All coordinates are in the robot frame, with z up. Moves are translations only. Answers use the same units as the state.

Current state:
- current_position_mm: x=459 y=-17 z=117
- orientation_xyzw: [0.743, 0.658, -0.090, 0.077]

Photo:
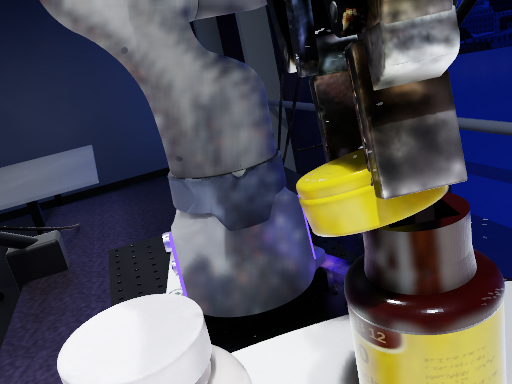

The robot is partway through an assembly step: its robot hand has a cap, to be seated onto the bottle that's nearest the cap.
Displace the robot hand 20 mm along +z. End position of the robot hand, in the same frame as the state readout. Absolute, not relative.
x=459 y=-17 z=137
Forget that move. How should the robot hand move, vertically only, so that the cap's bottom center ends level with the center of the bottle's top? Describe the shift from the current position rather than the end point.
x=0 y=0 z=-8
